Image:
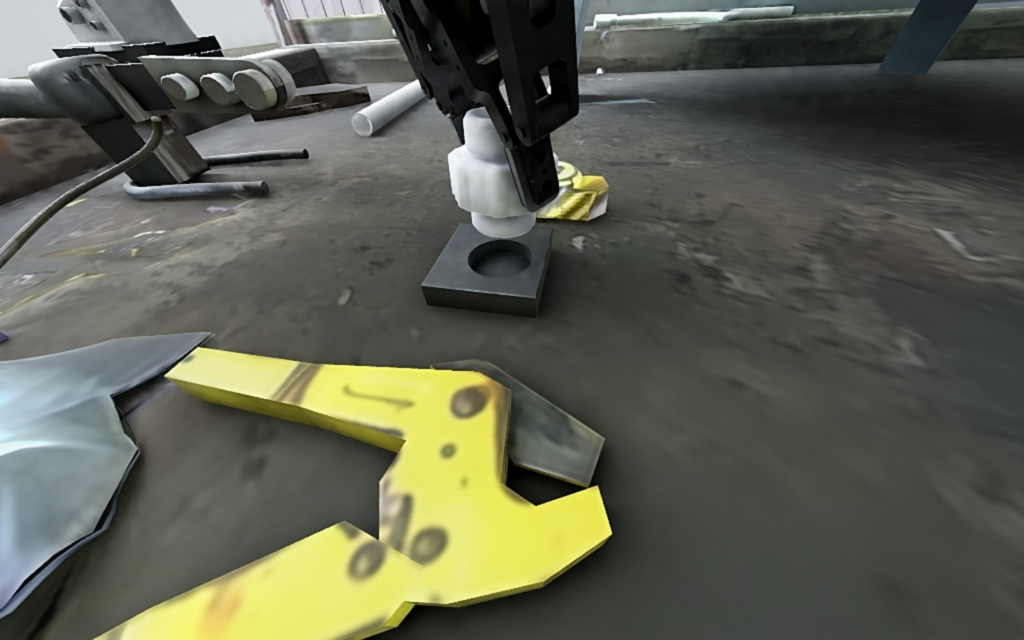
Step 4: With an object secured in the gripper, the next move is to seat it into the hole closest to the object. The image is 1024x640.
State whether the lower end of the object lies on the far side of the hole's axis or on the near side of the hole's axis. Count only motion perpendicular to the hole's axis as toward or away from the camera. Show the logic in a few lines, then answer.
Leading end at (503, 224), hole at (499, 257)
Gap along the axis ≈ 17.0 mm
Pushed straight in, it lands at (505, 245)
Its miss has a component of 11.4 px to the far side
Scale that way ≈ 0.79 px/mm
Offset = 11.4 / 0.79 = 14.4 mm
Final answer: far side
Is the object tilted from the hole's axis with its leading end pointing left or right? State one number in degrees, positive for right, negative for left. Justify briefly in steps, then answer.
Leading end at (503, 224)
30 mm back along its center line: (503, 178)
If it were straight, that would be at (500, 179)
The difference has a component of 2.3 px right
At about 1.61 px/mm, that's 2.3 / 1.61 = 1.4 mm
Its top leans asin(1.4 / 30) = 3° that way, so its leading end points left
Final answer: -3
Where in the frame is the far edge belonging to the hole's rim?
(498, 239)
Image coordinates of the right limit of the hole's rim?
(532, 254)
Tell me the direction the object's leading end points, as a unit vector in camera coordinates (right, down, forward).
[0.00, 0.73, 0.68]
